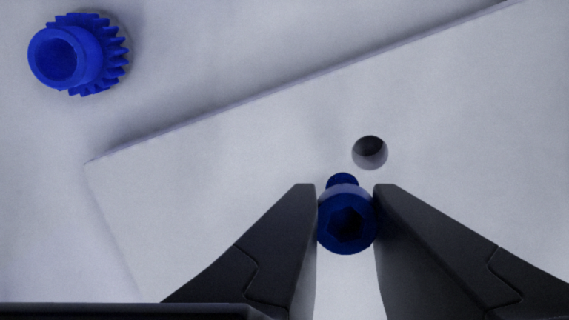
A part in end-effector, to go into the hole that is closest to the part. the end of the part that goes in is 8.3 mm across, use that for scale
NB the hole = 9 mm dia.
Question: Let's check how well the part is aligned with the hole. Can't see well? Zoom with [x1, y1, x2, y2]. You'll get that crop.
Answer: [240, 110, 420, 290]
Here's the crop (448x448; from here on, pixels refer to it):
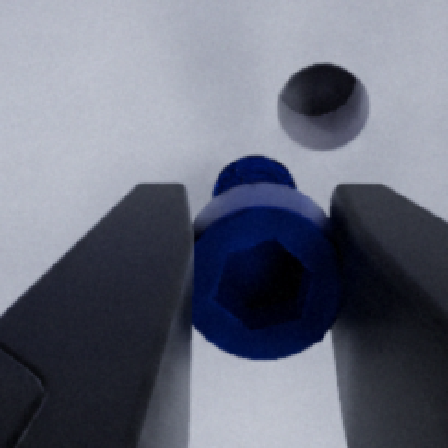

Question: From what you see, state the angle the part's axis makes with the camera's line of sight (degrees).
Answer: 15°

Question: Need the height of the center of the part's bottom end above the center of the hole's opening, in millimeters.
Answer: 10 mm

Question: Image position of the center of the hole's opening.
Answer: (323, 107)

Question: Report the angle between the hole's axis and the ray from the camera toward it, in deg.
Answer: 15°

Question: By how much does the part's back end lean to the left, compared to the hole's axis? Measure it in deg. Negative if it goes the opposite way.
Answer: -1

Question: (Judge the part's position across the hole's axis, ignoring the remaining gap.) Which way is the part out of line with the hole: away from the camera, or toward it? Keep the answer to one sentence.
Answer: It is out of line away from the camera.

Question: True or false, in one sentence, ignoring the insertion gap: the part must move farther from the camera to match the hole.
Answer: False, it must not move farther from the camera.

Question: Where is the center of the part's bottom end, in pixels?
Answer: (255, 194)

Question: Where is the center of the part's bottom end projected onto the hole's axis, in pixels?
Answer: (330, 135)

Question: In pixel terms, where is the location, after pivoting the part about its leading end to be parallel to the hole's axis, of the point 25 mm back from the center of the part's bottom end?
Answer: (259, 294)

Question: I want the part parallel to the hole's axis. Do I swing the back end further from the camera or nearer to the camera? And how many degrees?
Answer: further, 4°

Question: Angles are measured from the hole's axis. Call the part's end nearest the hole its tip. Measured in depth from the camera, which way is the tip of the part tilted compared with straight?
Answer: Away from the camera

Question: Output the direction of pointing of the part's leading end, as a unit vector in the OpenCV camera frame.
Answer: [0.08, -0.20, 0.98]

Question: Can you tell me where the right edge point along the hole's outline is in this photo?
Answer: (368, 101)

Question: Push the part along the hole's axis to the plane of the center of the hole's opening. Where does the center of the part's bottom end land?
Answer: (253, 163)

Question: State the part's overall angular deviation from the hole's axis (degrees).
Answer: 4°
